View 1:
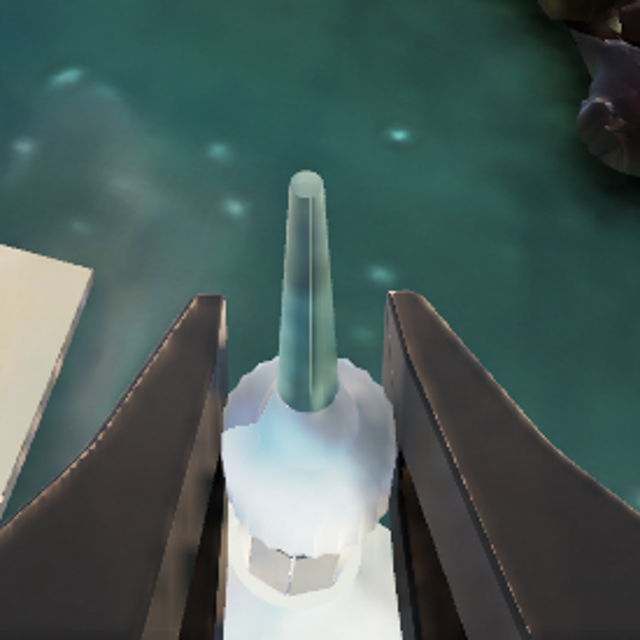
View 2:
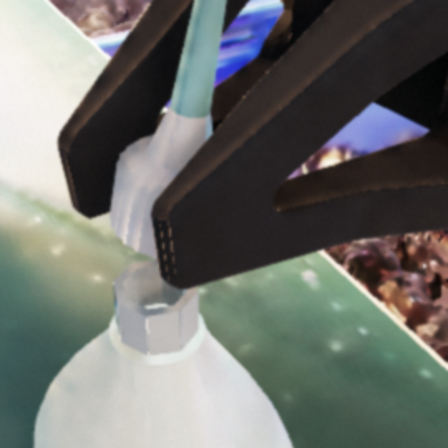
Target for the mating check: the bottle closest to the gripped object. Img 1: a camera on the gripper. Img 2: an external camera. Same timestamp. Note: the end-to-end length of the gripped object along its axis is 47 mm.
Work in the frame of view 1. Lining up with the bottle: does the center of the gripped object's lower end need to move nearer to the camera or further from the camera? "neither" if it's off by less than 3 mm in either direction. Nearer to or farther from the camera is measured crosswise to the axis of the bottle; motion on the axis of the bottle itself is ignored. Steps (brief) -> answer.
View 1: bottom at [308, 474], bottle at [301, 504]
View 2: bottom at [167, 226], bottle at [155, 286]
Let g be the gap along the axis, d the offset away from view 1's camera, and s the offset to the right in view 1
s ≈ 0.2 mm
In view 1 it looks 2.8 mm out along the axis: 0.51 g + 0.86 d = 2.8
In view 2 it looks 8.1 mm out along the axis: 0.75 g - 0.34 d + 0.57 s = 8.1
Solving: g = 9.6 mm, d = -2.4 mm
Answer: neither
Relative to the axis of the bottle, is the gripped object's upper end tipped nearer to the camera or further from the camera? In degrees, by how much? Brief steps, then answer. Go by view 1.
If it were straight, the gripped object would be seen about 32° from end-on
It's seen about 23° from end-on
Its upper end leans 32 - 23 = 9° nearer to the camera, so its bottom points further from the camera
Answer: nearer, 9°
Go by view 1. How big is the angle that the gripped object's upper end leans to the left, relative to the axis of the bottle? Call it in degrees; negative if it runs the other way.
4
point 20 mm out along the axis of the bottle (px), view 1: [321, 389]
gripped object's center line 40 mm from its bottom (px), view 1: [305, 240]
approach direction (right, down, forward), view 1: [-0.05, 0.73, 0.68]
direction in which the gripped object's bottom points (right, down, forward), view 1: [0.05, 0.62, 0.78]
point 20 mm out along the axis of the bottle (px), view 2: [150, 169]
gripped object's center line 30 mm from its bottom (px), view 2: [206, 23]
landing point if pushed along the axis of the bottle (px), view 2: [169, 279]
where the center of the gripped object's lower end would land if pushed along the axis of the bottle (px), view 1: [299, 525]
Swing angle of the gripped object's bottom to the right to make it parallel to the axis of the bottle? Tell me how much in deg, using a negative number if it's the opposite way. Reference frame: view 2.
10
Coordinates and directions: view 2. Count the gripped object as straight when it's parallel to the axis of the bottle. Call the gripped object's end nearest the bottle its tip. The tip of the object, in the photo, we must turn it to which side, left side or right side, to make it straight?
right
